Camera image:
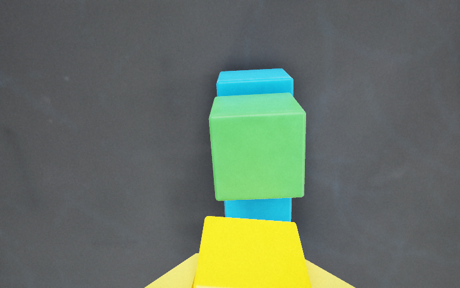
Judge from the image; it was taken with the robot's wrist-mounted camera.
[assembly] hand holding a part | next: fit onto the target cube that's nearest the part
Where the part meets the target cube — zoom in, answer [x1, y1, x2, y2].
[170, 108, 350, 288]
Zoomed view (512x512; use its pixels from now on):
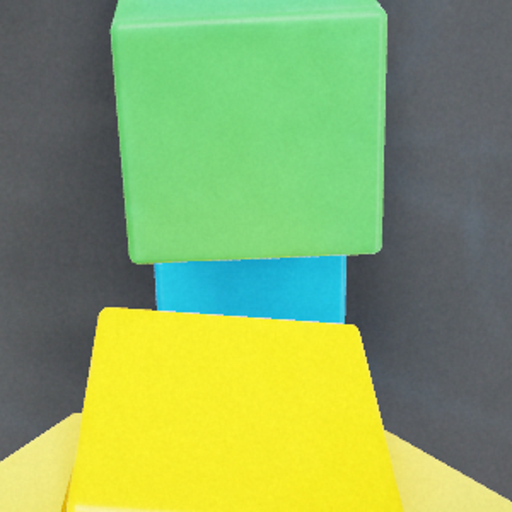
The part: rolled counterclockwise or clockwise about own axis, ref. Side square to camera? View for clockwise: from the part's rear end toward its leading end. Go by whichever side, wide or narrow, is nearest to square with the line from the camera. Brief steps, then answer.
Across its leading end, its midline runs from (95, 404) to (341, 421)
Square to the camera, that would run from (96, 413) to (342, 411)
So it's rolled about 6° clockwise
Answer: clockwise
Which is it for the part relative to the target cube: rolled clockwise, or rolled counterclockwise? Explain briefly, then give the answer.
Across its leading end, its midline runs from (95, 404) to (341, 421)
Matched to the target cube, that would run from (96, 414) to (342, 411)
So it's rolled about 6° clockwise
Answer: clockwise
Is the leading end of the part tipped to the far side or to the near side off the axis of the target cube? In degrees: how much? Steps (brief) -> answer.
If it were straight, the part would be seen about 39° from end-on
It's seen about 42° from end-on
Its rear end leans 42 - 39 = 3° to the far side, so its leading end points to the near side
Answer: near side, 3 degrees
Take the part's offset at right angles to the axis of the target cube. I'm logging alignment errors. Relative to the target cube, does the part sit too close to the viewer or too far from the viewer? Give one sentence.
It sits too close to the viewer.
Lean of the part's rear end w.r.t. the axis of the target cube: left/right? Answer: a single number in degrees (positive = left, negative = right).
+1
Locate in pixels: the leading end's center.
(218, 412)
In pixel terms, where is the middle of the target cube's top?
(250, 271)
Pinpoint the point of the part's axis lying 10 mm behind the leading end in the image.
(220, 476)
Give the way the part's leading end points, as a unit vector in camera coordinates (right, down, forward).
[0.03, -0.40, 0.92]
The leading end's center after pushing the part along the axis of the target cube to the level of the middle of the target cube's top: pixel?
(211, 270)
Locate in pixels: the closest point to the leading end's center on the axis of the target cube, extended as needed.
(268, 415)
